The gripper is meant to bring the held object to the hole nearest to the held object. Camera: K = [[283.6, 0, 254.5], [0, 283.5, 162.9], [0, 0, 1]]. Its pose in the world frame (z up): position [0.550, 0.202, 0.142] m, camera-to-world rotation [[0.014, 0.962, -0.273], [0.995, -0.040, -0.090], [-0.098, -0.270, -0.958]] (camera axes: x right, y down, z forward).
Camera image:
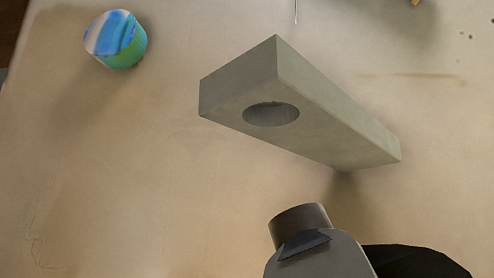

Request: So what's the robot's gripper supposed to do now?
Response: Tilt the held object's rear end 17.9° left and 14.0° away from the camera, pivoting on its leading end. Shift the held object 0.0054 m left and 0.0019 m towards the camera. Then guide it straight in.
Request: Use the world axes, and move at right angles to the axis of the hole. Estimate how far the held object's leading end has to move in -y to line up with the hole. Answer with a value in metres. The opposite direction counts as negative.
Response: 0.0054
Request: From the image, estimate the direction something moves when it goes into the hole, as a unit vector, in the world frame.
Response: [-1.00, 0.00, 0.00]
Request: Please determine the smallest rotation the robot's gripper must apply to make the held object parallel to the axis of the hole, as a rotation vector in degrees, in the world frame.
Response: [0, 14, -18]
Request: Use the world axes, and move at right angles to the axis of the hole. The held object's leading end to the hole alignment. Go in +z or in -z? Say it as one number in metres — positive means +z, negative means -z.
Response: 0.0019
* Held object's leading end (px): (295, 216)
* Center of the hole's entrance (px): (270, 115)
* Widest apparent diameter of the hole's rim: 58 px
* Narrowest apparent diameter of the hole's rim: 25 px
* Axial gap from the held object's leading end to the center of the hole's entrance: 0.0276 m
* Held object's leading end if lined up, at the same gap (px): (273, 216)
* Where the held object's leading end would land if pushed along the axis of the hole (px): (290, 117)
